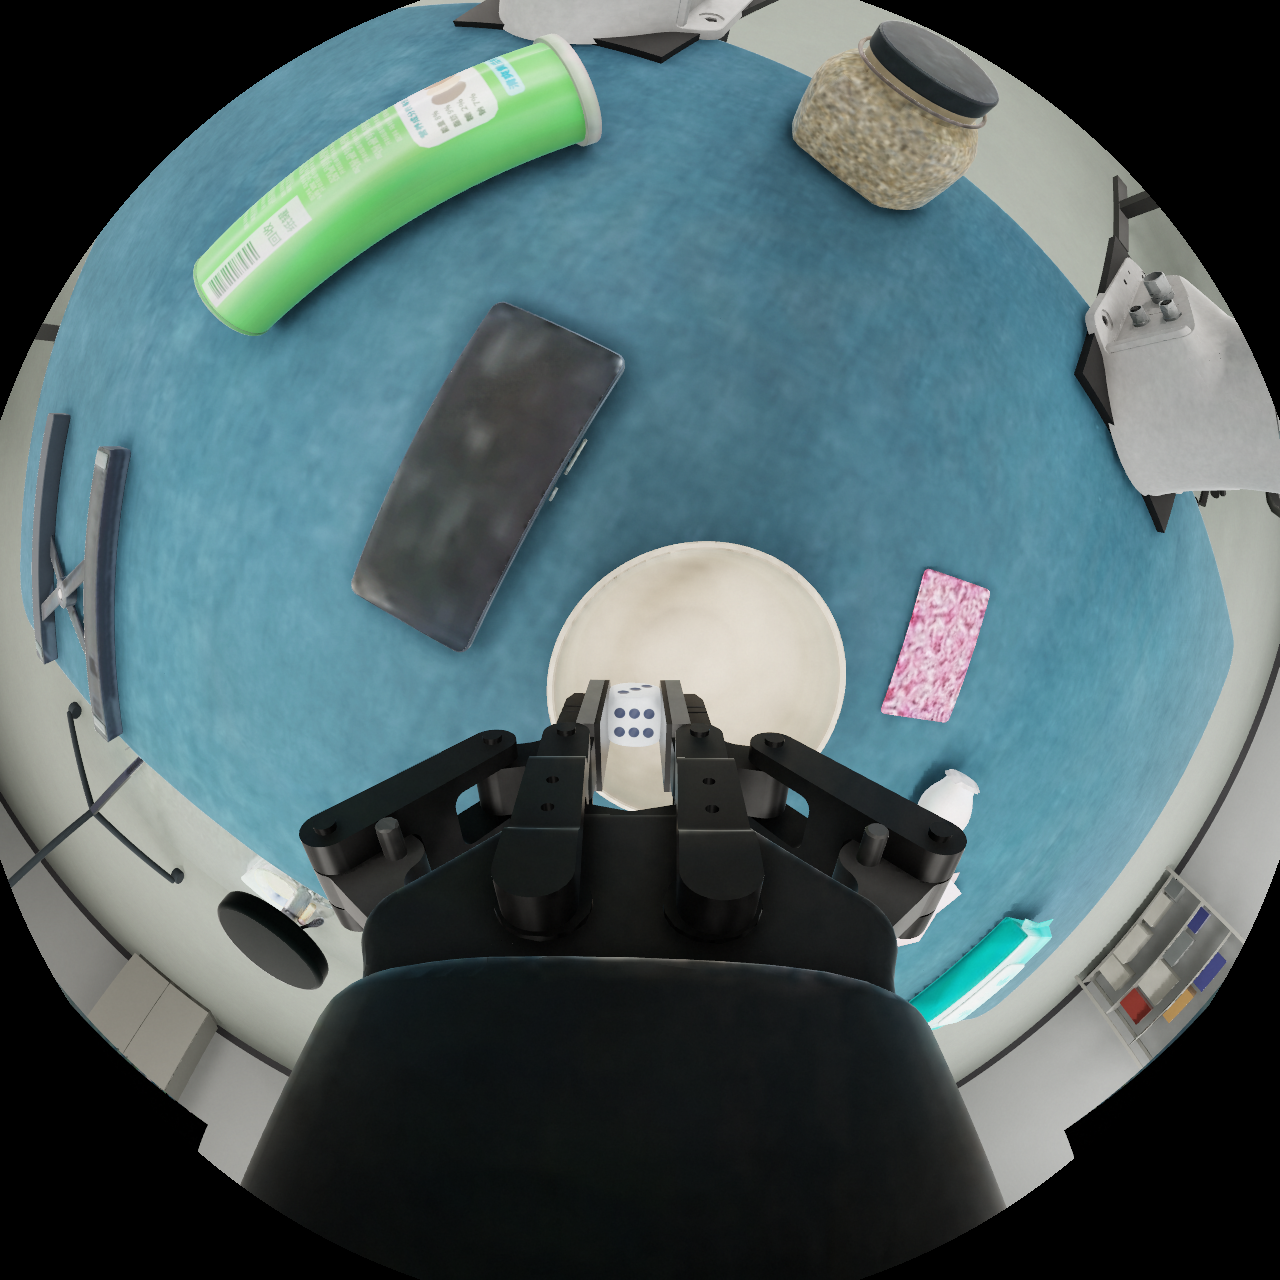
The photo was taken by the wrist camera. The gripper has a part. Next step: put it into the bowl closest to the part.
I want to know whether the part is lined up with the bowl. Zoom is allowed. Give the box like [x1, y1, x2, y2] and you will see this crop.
[370, 350, 1010, 990]
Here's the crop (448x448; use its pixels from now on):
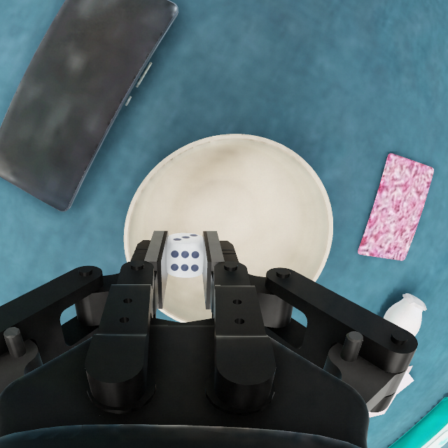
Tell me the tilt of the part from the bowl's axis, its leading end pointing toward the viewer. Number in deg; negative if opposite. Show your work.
Leading end at (185,248)
10 mm back along its center line: (185,255)
If it were straight, that would be at (185,257)
The difference has a component of 1.8 px toward the viewer
At about 1.86 px/mm, that's 1.8 / 1.86 = 1.0 mm
Its tail end leans asin(1.0 / 10) = 6° that way, so its leading end points away from the viewer
Final answer: -6
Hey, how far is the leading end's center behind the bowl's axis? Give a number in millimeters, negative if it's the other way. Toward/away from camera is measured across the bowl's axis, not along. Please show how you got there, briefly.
Leading end at (185,248), bowl at (233,245)
Gap along the axis ≈ 4.0 mm
Pushed straight in, it lands at (184,245)
Its miss has a component of 10.1 px toward the viewer
Scale that way ≈ 1.73 px/mm
Offset = 10.1 / 1.73 = 5.8 mm
Final answer: -5.8
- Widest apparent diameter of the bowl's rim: 204 px
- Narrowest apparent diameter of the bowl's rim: 185 px
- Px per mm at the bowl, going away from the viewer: 1.7
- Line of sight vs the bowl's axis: 26 degrees
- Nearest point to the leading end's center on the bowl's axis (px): (234,248)
